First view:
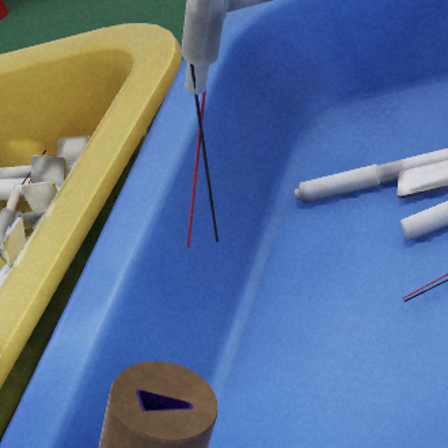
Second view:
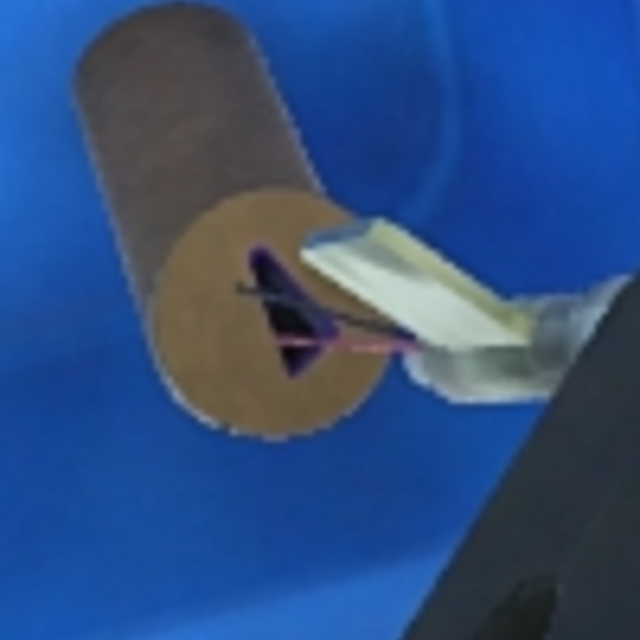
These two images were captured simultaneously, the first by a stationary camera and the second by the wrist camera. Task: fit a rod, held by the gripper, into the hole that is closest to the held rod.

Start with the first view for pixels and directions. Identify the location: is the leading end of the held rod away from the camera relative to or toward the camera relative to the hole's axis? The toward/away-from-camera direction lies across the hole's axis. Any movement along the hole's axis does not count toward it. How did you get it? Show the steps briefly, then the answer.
Leading end at (202, 244), hole at (164, 399)
Gap along the axis ≈ 26.7 mm
Pushed straight in, it lands at (167, 385)
Its miss has a component of 14.1 px away from the camera
Scale that way ≈ 4.78 px/mm
Offset = 14.1 / 4.78 = 2.9 mm
So: Away
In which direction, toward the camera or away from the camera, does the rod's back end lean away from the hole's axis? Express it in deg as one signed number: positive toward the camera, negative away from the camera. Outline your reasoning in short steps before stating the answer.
If it were straight, the rod would be seen about 52° from end-on
It's seen about 40° from end-on
Its back end leans 52 - 40 = 12° toward the camera, so its leading end points away from the camera
So: 12
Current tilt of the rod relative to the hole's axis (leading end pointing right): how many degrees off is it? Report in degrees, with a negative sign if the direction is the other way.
3
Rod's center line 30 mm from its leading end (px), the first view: (228, 72)
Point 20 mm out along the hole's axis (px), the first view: (189, 296)
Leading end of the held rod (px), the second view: (255, 314)
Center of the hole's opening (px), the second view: (276, 311)
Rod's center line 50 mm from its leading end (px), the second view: (574, 261)
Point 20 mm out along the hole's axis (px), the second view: (296, 300)
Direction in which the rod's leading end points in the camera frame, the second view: [-0.28, 0.26, 0.92]
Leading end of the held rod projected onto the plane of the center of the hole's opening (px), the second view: (234, 327)
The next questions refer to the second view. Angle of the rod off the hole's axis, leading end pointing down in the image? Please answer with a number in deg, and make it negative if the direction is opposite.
1
